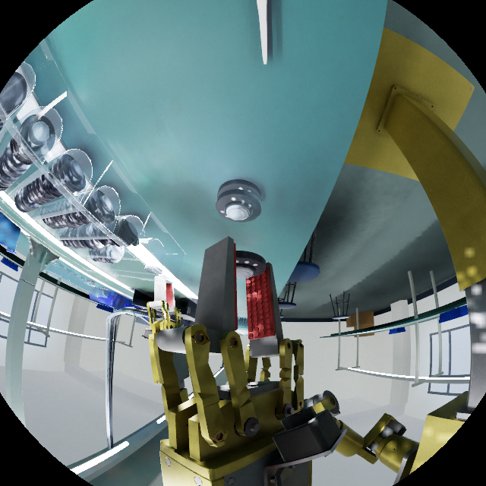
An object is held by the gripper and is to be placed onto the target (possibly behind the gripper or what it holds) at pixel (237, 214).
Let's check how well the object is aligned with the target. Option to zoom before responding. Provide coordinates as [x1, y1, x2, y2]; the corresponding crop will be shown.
[190, 200, 290, 300]
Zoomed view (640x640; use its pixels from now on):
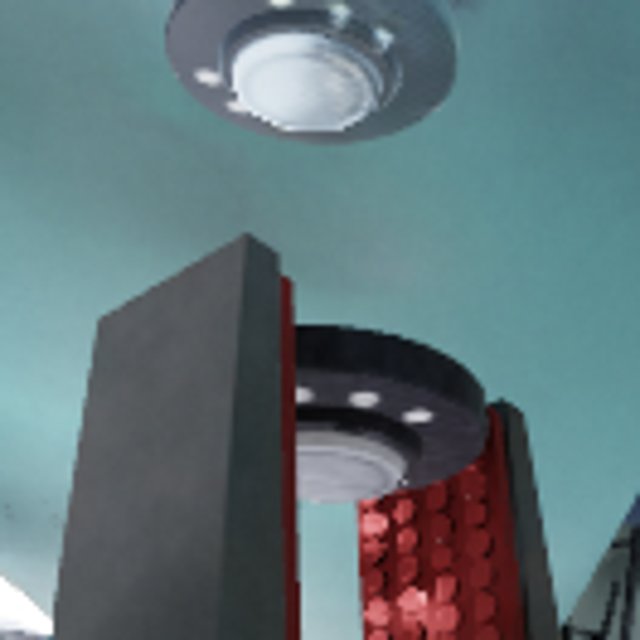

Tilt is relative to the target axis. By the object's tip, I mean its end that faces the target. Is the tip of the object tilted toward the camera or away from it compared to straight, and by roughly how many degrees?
Away from the camera, 3°

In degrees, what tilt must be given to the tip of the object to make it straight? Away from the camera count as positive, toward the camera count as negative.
-3°

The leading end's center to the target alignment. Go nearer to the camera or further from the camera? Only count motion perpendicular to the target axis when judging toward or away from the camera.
nearer

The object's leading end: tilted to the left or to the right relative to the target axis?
left
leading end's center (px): (327, 398)
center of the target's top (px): (305, 92)
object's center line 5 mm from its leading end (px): (325, 438)
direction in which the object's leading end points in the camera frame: [0.05, -0.86, 0.51]
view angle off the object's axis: 65°

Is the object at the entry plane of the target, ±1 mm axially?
no
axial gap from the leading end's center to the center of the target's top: 35 mm
